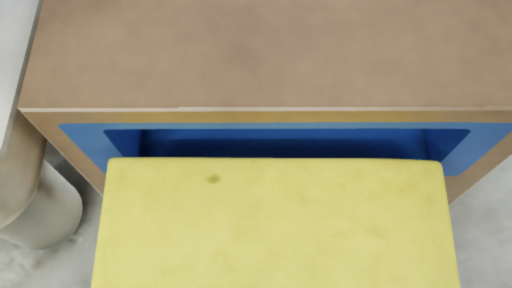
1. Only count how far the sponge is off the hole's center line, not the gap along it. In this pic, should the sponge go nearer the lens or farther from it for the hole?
Nearer
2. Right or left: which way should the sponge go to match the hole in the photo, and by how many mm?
Right, 2.6 mm
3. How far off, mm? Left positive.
2.6 mm
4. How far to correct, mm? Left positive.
-2.6 mm
